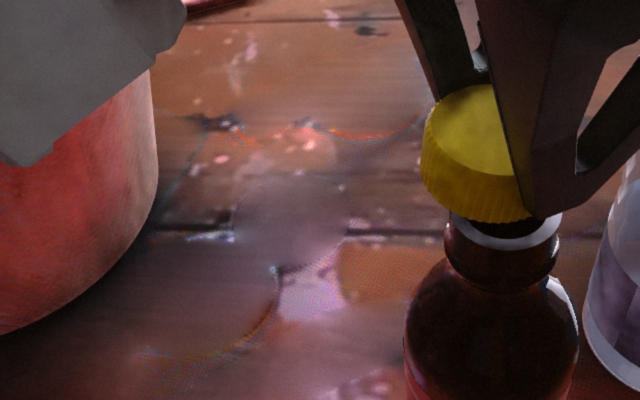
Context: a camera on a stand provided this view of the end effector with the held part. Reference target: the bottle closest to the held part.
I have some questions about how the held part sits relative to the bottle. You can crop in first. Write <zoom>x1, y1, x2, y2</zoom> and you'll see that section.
<zoom>340, 50, 610, 320</zoom>
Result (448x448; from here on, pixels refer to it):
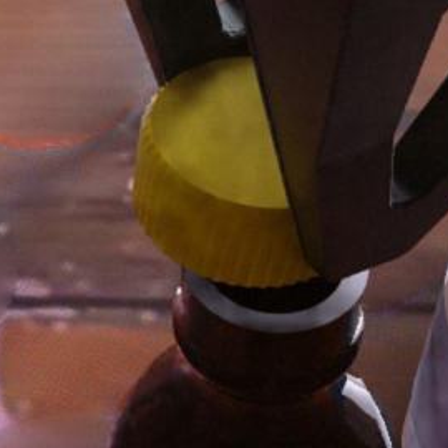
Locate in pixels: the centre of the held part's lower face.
(244, 202)
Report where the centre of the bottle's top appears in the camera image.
(273, 258)
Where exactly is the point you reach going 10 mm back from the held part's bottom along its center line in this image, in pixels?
(256, 150)
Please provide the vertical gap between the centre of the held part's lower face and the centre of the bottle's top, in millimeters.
4 mm
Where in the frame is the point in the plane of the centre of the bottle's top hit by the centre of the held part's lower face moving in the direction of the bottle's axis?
(242, 222)
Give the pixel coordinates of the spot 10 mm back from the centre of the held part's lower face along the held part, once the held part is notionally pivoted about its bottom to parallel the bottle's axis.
(249, 151)
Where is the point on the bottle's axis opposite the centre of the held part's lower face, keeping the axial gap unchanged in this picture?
(275, 238)
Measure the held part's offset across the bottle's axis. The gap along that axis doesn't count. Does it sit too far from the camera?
Yes.
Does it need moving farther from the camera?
No.
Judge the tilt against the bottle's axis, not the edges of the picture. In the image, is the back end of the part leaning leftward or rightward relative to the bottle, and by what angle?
Rightward, 5.4°
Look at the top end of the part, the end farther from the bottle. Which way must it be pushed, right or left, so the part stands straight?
Left
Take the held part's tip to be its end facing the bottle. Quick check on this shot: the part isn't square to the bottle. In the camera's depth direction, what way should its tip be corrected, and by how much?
Away from the camera, 2.4°
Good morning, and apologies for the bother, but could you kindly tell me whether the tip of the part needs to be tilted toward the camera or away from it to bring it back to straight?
Away
